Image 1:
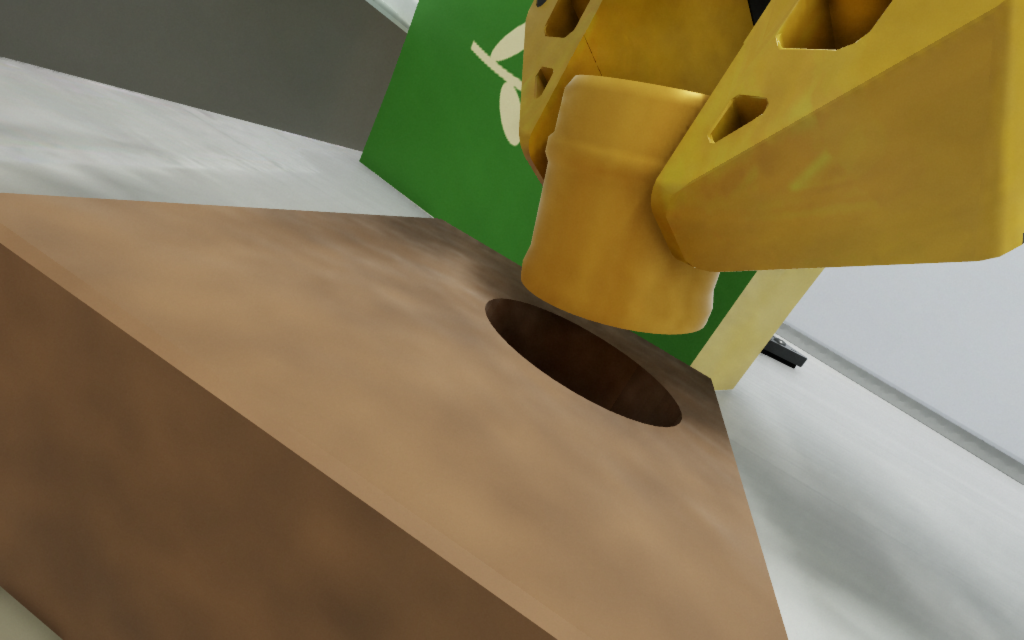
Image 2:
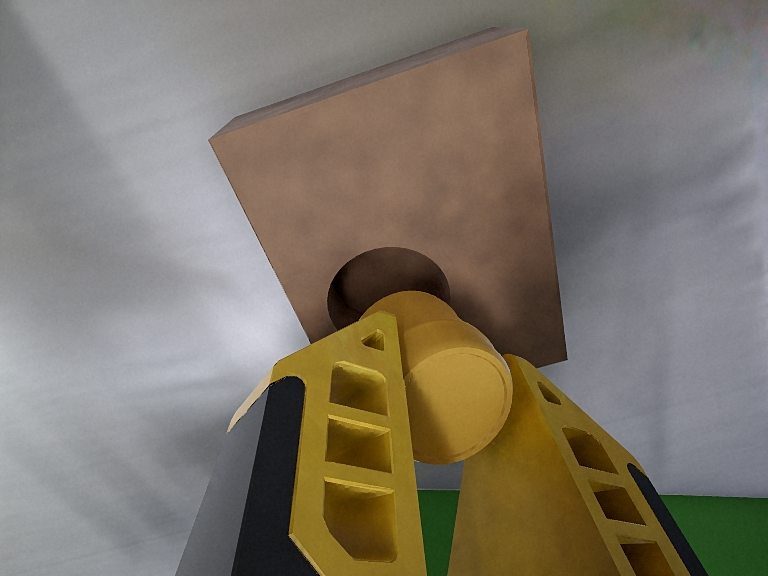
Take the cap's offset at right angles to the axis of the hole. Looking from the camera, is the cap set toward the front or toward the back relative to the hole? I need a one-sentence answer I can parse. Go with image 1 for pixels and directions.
It is set toward the back.
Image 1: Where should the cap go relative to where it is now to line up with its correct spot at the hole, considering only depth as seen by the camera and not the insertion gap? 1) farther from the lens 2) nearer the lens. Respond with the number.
2
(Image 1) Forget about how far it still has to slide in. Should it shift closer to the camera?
Yes
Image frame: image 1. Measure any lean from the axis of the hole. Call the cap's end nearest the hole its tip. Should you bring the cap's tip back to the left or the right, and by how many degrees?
The left, 15.0°
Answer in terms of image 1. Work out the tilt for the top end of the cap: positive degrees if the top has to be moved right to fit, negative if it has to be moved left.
+15.0°
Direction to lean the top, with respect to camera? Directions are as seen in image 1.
Away from the camera.
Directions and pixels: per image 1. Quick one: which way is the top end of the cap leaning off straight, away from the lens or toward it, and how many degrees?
Toward the lens, 8.5°
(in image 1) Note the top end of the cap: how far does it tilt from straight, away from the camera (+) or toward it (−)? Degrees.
-8.5°
